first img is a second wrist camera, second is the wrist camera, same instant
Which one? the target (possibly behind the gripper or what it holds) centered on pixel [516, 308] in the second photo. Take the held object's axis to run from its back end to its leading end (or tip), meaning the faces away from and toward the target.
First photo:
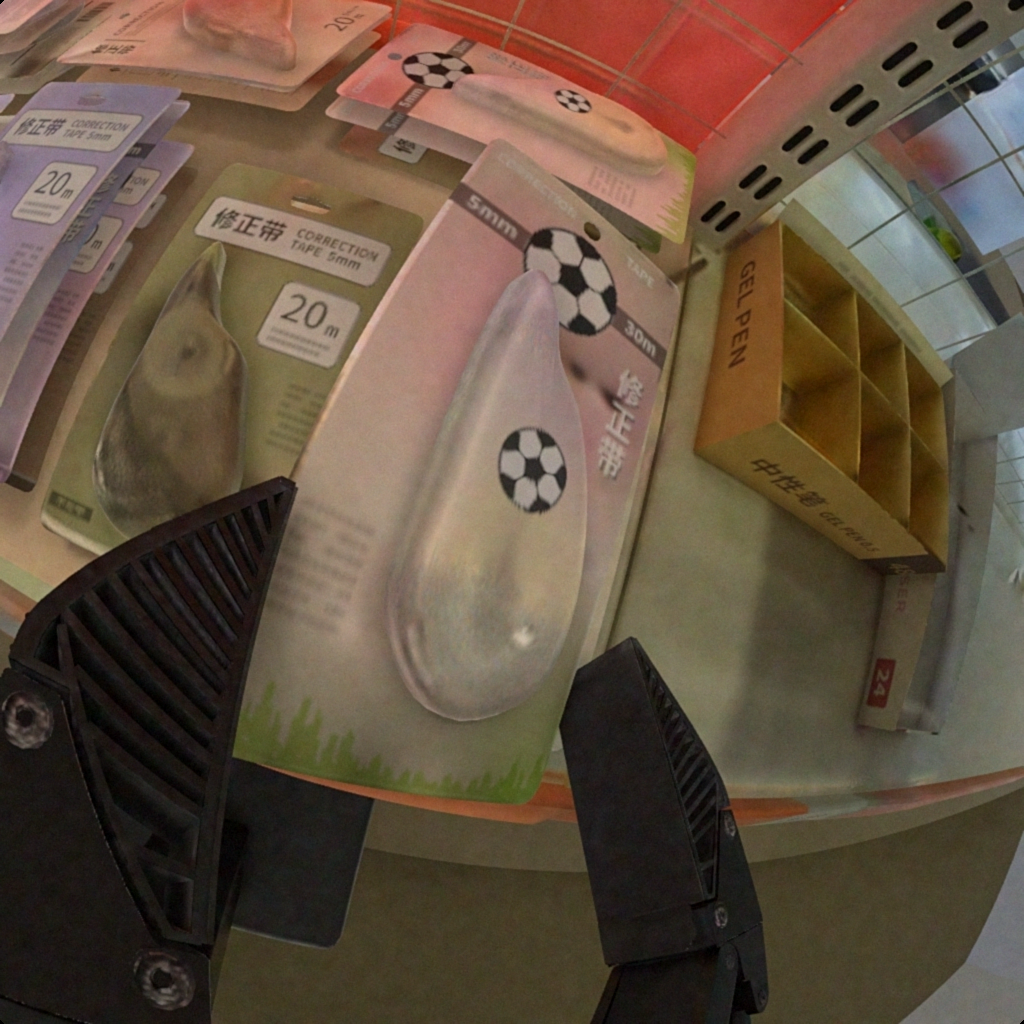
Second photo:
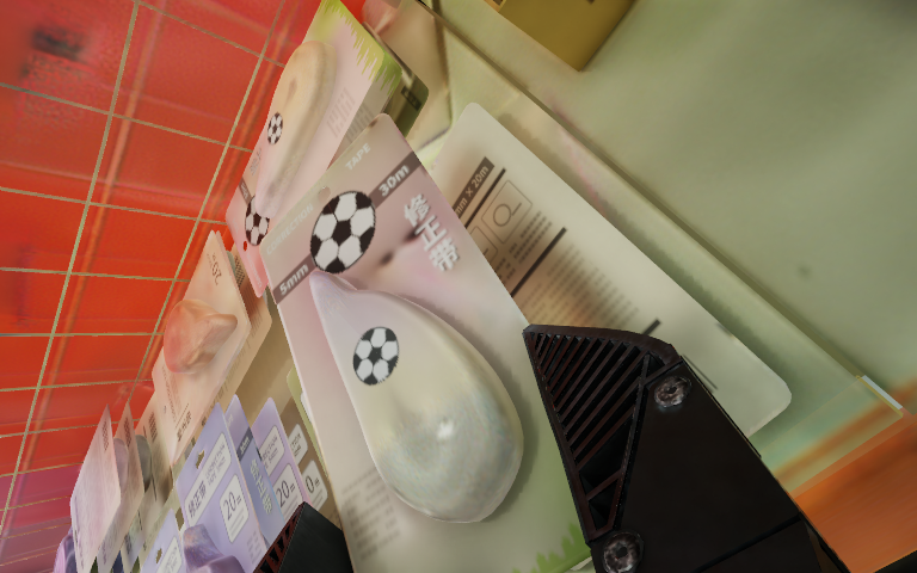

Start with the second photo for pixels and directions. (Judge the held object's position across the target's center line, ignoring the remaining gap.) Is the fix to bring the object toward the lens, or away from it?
Toward the lens, 12.4 mm.
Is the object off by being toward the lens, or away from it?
Away from the lens, 12.4 mm.
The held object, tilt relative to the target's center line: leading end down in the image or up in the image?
Down
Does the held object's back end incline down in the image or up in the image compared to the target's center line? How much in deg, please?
Up, 14°
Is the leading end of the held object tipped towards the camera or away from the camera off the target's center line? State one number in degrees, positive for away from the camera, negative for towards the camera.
11
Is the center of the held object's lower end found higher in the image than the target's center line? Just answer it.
No
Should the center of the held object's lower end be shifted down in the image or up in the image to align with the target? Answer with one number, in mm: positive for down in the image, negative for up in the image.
-10.7
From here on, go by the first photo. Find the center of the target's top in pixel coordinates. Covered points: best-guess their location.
[507, 495]
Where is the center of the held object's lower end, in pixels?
[511, 434]
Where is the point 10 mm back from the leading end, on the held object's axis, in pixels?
[538, 426]
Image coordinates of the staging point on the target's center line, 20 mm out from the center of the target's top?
[528, 485]
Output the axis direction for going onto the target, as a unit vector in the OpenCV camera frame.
[-0.32, 0.11, 0.94]
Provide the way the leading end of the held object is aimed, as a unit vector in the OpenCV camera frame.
[-0.58, 0.05, 0.81]
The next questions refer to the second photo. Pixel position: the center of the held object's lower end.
[391, 336]
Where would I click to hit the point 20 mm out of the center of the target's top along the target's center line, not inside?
[481, 306]
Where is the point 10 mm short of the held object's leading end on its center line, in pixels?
[371, 329]
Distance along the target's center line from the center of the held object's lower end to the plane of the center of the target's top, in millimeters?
49.8 mm
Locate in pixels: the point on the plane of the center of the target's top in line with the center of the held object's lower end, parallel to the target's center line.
[490, 335]
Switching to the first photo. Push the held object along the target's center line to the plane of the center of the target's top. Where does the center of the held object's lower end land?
[462, 474]
